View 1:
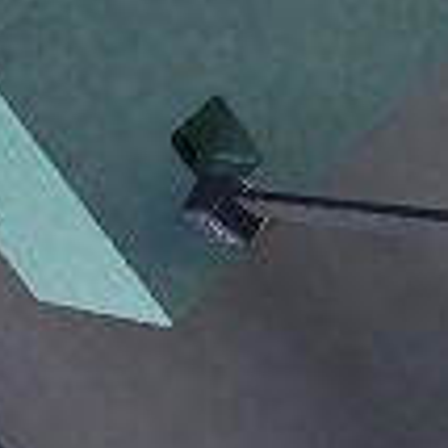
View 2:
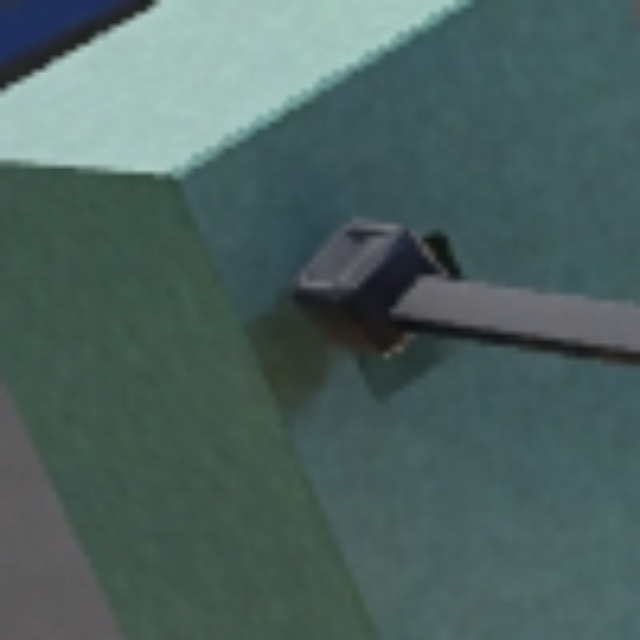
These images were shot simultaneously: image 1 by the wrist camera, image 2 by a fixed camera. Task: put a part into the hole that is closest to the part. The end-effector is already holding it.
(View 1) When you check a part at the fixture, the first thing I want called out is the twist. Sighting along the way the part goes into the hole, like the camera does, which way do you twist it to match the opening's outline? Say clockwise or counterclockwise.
clockwise

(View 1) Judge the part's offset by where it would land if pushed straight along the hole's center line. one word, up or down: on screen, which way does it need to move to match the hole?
up

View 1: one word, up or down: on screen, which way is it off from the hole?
down

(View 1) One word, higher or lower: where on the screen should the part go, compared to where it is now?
higher
